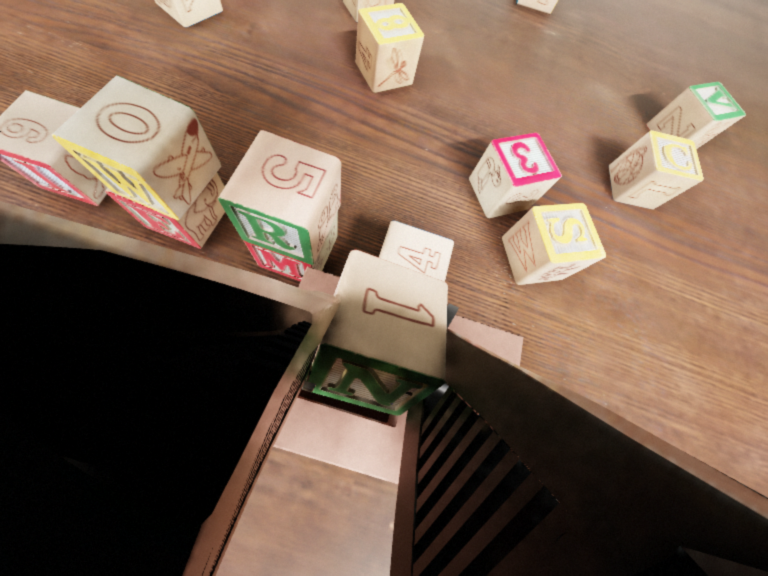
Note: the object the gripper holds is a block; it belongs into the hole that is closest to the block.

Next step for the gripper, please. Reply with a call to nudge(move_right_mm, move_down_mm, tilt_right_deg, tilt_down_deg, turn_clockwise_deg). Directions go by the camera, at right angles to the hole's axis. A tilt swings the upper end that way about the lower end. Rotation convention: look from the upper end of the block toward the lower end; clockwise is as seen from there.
nudge(0.1, -0.6, -12, 17, 3)
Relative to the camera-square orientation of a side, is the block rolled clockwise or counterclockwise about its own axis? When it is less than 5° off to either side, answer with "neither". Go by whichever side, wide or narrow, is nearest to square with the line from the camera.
Counterclockwise
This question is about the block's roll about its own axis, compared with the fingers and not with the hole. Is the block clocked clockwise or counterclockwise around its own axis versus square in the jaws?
Counterclockwise
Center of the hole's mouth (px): [360, 358]
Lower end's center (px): [362, 357]
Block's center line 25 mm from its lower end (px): [389, 317]
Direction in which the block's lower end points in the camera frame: [-0.33, 0.57, 0.75]
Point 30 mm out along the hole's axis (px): [369, 344]
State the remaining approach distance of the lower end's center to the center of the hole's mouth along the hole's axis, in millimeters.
Unclear when looking along the axis: probably 0 to 12 mm. A look from the side would help.
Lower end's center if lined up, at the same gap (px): [362, 355]
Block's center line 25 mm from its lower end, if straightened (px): [369, 345]
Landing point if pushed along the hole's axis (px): [360, 359]
